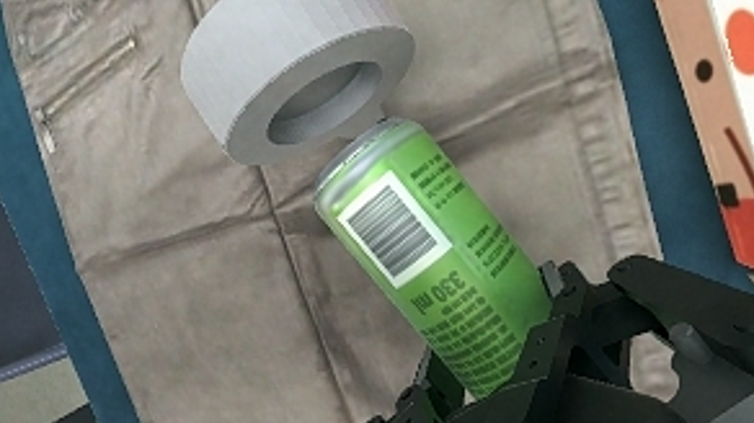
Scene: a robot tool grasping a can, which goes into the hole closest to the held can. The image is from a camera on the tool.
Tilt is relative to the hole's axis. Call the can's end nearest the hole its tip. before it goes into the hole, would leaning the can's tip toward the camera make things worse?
yes

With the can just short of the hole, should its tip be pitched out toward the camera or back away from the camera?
Back away from the camera

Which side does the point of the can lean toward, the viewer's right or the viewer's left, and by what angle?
The viewer's left, 6.7°

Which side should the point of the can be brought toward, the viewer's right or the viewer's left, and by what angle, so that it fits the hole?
The viewer's right, 6.7°
